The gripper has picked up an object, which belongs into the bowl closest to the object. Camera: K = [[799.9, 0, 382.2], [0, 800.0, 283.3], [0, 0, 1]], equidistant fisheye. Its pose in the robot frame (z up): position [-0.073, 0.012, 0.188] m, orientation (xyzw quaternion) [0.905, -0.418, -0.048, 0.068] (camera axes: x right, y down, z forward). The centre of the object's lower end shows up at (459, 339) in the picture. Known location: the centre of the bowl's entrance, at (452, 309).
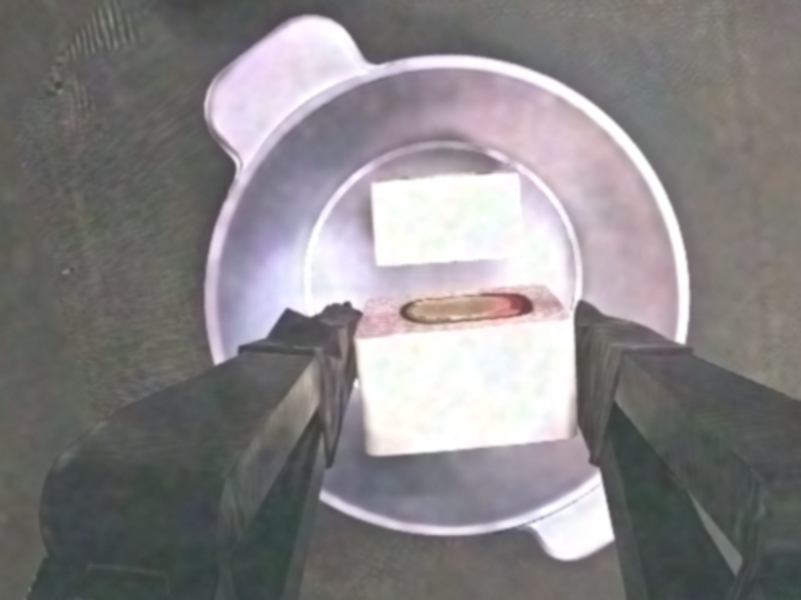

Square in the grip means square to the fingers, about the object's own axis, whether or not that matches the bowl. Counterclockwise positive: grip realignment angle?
-6°

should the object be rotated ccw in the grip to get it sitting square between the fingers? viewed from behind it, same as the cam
no

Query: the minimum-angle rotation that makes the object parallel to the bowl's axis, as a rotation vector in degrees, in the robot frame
[0, 0, 0]

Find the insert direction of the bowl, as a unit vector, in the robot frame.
[0.00, 0.00, -1.00]

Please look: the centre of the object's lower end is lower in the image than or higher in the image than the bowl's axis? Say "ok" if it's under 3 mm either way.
ok

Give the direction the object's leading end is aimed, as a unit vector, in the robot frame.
[0.00, 0.00, -1.00]

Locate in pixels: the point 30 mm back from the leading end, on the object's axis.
(470, 379)

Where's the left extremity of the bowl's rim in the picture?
(215, 308)

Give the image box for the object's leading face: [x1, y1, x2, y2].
[367, 282, 548, 394]

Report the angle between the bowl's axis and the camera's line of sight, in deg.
12°

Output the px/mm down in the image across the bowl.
4.1

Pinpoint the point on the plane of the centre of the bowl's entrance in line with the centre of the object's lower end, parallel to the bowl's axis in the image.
(454, 318)

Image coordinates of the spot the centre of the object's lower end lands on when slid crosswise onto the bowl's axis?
(458, 329)
